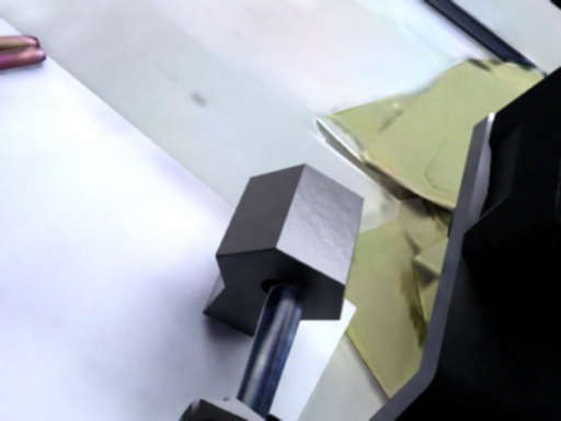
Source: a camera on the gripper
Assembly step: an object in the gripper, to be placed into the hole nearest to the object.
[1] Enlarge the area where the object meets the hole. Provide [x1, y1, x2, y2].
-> [200, 251, 370, 421]
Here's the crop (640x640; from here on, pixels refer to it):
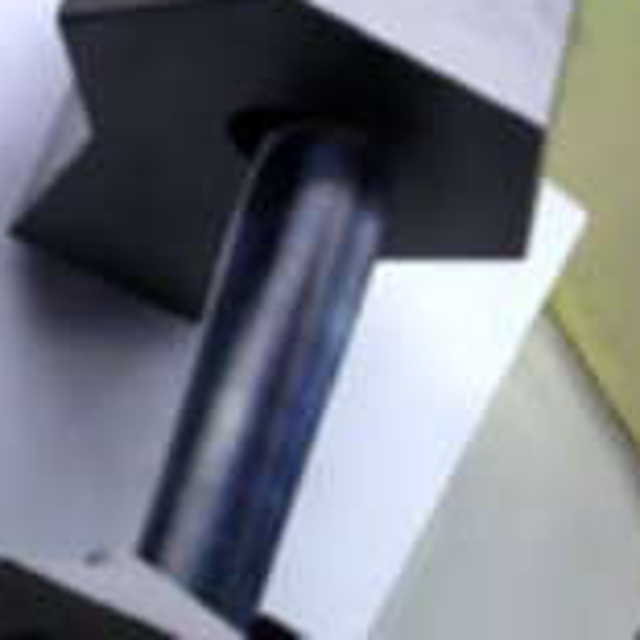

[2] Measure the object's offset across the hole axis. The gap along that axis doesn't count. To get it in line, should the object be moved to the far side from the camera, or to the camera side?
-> To the far side from the camera, 4.2 mm.

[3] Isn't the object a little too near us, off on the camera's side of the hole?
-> Yes

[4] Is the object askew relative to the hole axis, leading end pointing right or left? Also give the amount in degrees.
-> right, 1 deg
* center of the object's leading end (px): [334, 151]
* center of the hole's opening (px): [297, 146]
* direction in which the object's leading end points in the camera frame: [0.29, -0.75, 0.60]
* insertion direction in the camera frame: [0.28, -0.76, 0.59]
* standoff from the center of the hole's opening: 1.3 mm
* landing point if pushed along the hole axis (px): [337, 141]
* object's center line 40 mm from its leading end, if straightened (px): [223, 513]
